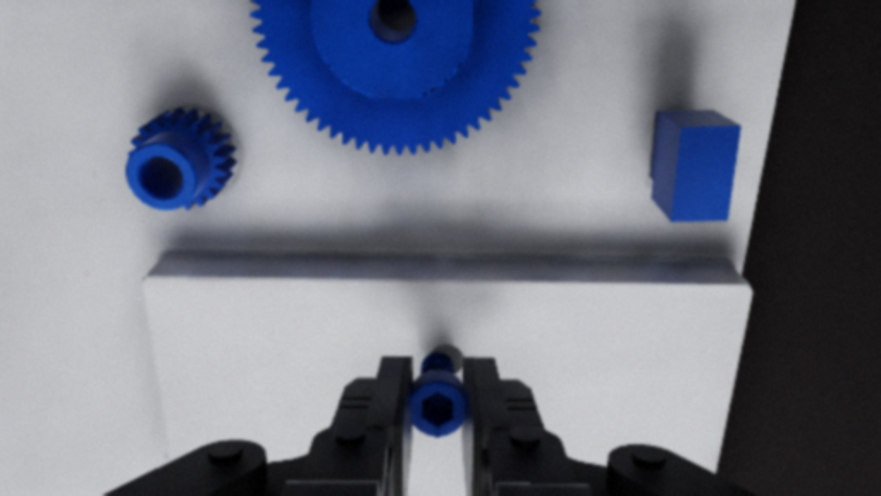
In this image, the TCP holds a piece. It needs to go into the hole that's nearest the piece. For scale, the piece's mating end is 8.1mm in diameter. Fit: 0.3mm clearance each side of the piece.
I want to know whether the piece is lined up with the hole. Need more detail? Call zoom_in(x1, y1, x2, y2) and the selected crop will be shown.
zoom_in(350, 300, 530, 480)
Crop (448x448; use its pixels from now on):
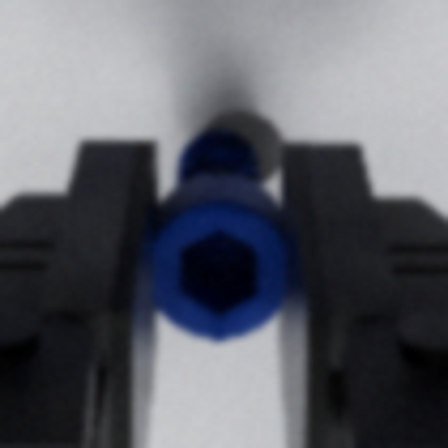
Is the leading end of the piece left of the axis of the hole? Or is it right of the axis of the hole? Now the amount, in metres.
Left, 0.002 m
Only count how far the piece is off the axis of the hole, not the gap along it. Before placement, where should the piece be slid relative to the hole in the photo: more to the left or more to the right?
It should be slid more to the right.
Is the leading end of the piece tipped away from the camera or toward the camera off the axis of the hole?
Away
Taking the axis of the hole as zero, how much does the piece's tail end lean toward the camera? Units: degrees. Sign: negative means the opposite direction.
+13.6
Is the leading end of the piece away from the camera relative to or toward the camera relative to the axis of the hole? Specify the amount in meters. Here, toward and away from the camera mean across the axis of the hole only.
0.000 m
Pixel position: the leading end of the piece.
(217, 166)
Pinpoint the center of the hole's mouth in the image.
(240, 150)
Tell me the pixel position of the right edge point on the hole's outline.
(284, 150)
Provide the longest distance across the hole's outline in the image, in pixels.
87 px
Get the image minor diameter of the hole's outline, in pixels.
75 px
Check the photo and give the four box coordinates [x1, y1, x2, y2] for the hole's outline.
[197, 112, 284, 188]
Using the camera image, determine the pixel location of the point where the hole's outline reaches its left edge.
(196, 150)
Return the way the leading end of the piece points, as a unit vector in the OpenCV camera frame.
[-0.01, -0.16, 0.99]
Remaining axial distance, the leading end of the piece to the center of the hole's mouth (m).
0.003 m
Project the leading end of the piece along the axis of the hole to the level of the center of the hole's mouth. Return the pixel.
(217, 150)
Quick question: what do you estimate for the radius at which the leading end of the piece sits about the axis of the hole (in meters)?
0.002 m
